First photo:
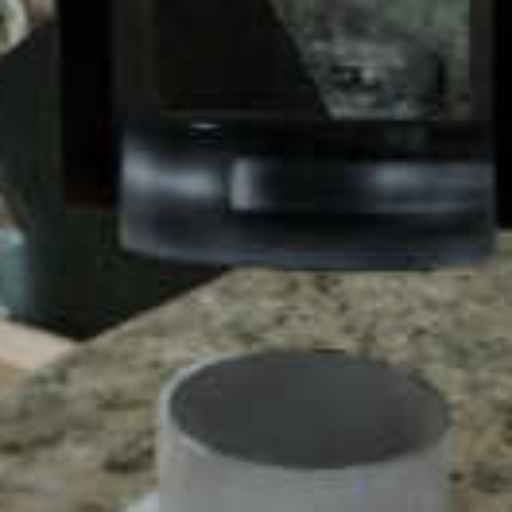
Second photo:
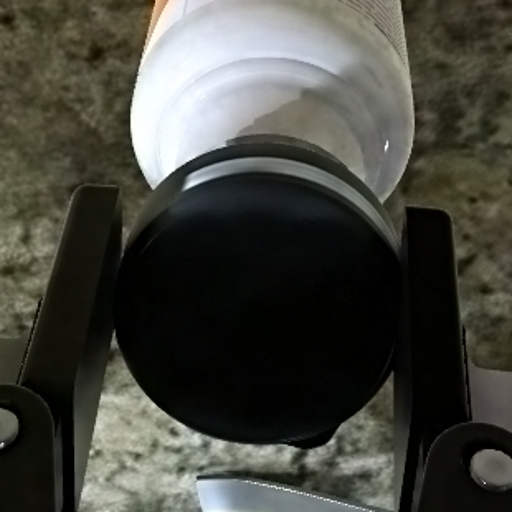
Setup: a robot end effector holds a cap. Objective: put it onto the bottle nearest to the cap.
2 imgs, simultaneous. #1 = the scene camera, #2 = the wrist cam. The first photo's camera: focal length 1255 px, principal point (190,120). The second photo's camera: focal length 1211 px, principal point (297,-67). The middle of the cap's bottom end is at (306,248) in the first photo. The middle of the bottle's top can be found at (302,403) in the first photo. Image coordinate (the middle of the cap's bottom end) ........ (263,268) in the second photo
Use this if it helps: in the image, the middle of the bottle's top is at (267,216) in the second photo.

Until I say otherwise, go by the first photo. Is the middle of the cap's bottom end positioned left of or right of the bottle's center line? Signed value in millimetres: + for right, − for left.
0

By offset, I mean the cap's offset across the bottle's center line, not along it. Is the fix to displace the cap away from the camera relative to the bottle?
No

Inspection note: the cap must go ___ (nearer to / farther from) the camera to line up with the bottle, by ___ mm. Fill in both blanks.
Nearer to, 4 mm

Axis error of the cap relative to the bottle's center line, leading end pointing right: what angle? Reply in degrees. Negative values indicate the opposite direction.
0

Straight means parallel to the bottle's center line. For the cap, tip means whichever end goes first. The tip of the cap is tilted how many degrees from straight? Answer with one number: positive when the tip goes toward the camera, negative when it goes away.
+12°

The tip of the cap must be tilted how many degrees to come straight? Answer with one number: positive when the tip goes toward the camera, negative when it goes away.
-12°
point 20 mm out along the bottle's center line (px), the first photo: (306,226)
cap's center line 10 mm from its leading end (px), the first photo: (308,156)
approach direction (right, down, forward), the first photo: [0.00, 0.98, 0.22]
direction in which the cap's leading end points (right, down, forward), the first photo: [-0.02, 1.00, 0.01]
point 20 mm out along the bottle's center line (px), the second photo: (262,305)
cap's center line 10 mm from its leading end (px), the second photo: (260,305)
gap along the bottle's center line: 16 mm
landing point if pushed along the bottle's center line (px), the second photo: (267,197)
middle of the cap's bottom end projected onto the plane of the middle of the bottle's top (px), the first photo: (303,389)
